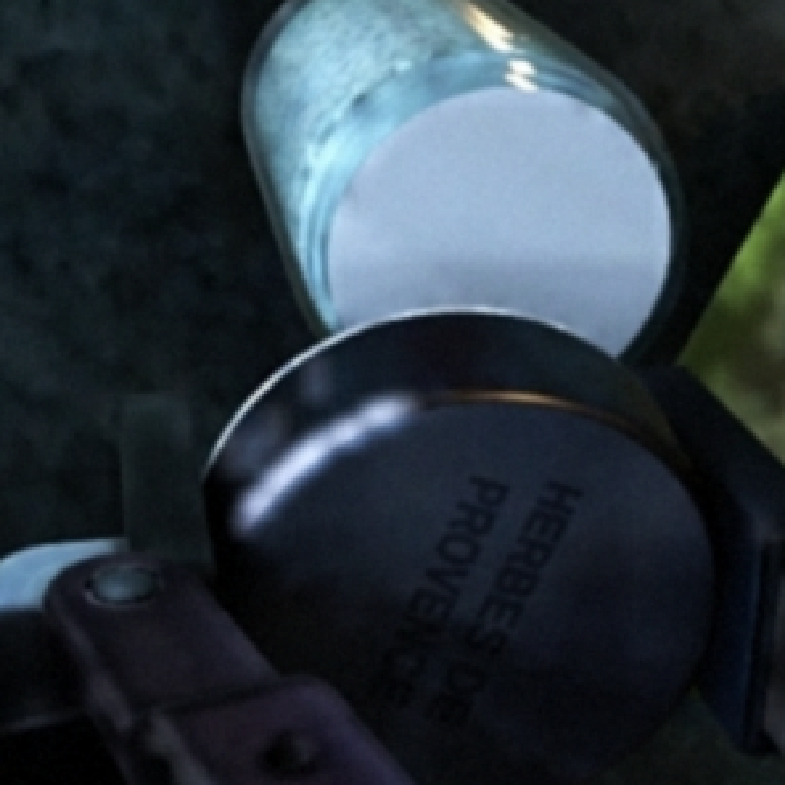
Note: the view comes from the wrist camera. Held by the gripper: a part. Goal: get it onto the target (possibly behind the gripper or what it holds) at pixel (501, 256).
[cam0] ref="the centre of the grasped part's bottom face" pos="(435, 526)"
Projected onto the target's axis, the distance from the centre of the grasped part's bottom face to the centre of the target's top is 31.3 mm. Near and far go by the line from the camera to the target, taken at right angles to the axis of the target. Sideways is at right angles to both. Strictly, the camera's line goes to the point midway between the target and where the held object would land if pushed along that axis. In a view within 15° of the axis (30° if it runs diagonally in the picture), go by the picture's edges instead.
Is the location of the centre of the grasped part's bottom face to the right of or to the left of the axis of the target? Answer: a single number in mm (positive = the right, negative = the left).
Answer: -18.6
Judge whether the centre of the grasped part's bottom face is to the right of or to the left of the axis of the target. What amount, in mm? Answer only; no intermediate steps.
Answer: 18.6 mm left
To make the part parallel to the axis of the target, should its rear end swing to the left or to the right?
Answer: Right
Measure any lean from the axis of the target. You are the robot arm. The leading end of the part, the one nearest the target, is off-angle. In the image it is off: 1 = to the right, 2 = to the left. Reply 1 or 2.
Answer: 1
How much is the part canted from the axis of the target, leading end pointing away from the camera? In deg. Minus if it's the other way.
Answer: -6
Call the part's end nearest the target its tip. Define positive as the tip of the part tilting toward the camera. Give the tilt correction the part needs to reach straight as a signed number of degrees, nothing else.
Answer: -6
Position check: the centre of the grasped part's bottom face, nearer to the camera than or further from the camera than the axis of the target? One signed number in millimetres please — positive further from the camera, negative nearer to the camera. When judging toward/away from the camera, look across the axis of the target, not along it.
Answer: 7.9
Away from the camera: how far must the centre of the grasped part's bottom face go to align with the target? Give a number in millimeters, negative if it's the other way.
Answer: -7.9
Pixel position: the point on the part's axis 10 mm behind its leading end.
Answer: (456, 589)
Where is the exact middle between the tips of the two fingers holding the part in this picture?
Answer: (399, 463)
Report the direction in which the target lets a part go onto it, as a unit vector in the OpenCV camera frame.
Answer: [-0.02, -0.32, 0.95]
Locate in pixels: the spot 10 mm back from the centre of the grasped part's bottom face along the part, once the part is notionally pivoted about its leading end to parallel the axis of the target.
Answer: (456, 577)
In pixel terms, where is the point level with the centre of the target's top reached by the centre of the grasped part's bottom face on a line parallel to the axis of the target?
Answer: (382, 401)
